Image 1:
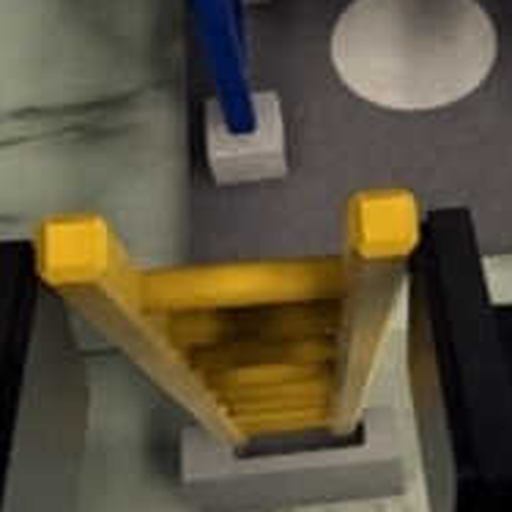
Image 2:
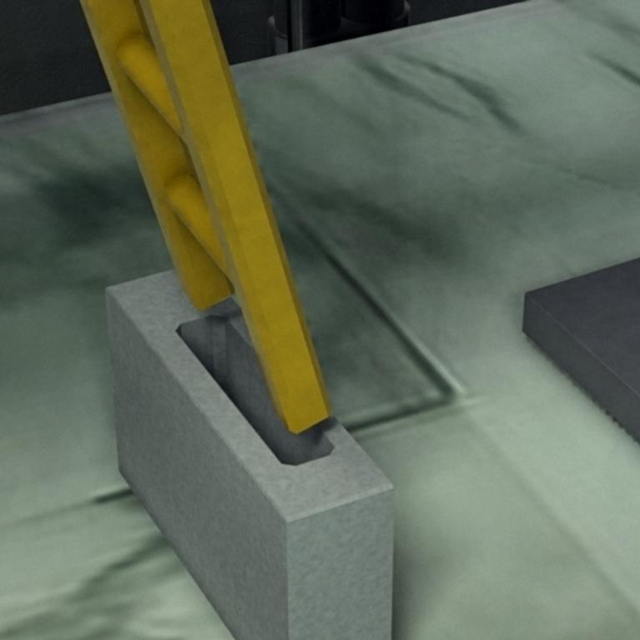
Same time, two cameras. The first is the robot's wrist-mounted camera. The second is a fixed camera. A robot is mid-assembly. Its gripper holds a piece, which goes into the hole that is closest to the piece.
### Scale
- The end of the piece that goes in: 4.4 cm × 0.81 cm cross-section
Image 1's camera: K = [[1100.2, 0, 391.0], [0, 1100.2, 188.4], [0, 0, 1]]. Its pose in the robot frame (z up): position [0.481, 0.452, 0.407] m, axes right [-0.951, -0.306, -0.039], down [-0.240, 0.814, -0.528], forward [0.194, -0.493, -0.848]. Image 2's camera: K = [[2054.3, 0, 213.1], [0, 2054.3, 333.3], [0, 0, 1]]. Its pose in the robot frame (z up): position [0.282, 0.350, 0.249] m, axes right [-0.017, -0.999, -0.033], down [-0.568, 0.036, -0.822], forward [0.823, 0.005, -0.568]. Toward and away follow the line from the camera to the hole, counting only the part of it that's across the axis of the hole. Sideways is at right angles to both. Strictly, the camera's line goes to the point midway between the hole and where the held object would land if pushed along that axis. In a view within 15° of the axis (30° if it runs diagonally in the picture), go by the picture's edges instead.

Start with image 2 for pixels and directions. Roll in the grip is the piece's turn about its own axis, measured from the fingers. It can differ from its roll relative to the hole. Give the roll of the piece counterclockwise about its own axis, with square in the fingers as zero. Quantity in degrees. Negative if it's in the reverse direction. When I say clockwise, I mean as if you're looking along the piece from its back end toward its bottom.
0
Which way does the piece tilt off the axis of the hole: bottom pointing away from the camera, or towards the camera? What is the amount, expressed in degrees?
Away, 10°
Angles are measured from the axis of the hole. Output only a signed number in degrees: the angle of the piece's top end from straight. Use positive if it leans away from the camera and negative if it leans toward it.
-10
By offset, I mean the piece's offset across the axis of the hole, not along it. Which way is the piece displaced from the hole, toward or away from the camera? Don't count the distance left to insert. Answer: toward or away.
away
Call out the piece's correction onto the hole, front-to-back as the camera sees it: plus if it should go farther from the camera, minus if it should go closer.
-3.4 mm
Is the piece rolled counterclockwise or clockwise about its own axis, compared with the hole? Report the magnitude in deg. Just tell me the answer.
0°
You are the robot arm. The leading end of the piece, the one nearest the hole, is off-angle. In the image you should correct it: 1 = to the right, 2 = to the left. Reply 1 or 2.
2
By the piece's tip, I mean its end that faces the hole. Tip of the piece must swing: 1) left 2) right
1
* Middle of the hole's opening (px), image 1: (298,439)
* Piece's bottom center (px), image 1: (288,429)
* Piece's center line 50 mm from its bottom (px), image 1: (284,414)
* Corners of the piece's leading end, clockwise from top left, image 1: (223,423), (352,411), (354,434), (224,447)
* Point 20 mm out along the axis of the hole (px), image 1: (291,418)
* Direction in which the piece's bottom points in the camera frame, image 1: [-0.06, 0.30, 0.95]
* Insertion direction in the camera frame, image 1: [0.04, 0.53, 0.85]
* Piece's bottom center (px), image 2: (256,353)
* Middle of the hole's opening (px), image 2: (251,386)
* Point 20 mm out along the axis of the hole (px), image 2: (249,288)
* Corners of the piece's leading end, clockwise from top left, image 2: (182,293), (221,272), (338,418), (295,441)
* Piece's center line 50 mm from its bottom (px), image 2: (183,131)
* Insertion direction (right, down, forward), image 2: [0.03, 0.82, 0.57]
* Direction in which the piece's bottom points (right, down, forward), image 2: [0.24, 0.69, 0.69]
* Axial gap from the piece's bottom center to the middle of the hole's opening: 4.5 mm
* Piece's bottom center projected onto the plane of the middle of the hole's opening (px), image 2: (257,374)
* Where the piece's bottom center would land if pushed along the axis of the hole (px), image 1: (290,433)
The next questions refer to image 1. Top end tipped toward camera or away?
toward
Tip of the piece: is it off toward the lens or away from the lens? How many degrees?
Away from the lens, 16°
